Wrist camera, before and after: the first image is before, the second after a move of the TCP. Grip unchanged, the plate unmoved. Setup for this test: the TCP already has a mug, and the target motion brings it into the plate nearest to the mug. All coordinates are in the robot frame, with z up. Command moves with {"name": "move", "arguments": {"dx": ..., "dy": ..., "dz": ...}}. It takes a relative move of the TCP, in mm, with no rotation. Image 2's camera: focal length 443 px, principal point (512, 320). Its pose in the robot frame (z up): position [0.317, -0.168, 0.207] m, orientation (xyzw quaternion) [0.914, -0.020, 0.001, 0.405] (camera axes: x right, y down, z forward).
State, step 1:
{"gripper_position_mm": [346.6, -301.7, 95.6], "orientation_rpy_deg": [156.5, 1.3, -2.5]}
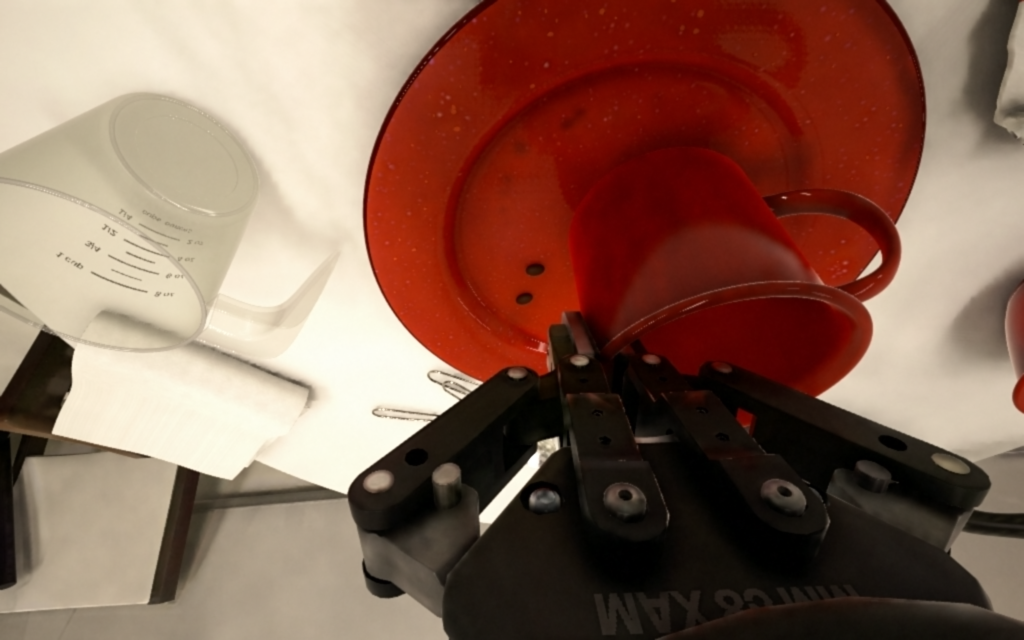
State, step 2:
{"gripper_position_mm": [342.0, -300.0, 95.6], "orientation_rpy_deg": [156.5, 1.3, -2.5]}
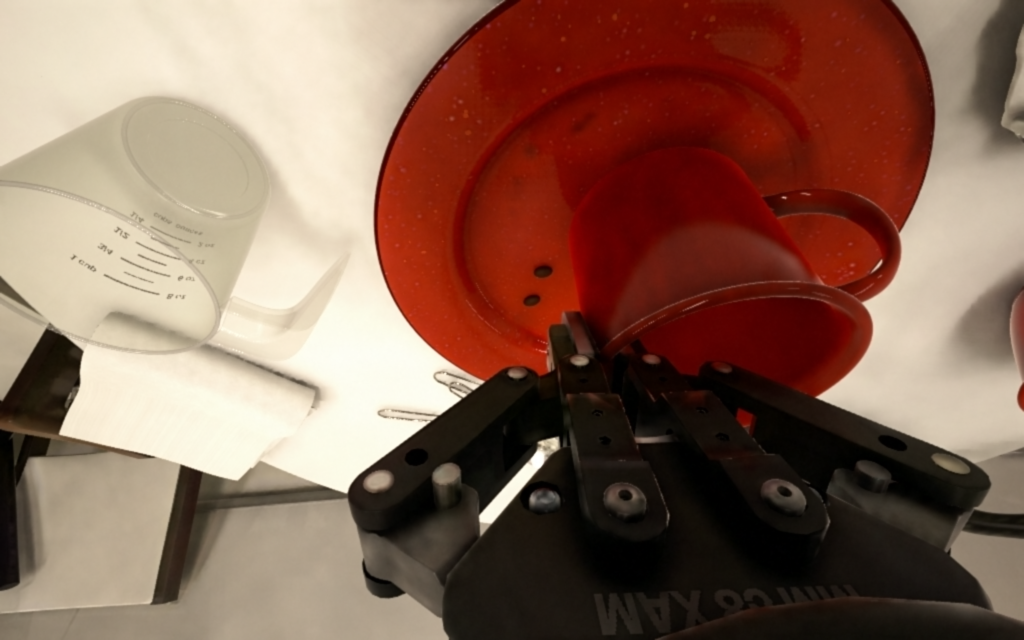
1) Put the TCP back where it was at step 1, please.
{"name": "move", "arguments": {"dx": 4.6, "dy": -1.7, "dz": 0.0}}

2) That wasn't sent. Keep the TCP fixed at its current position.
{"name": "move", "arguments": {"dx": 0.0, "dy": 0.0, "dz": 0.0}}
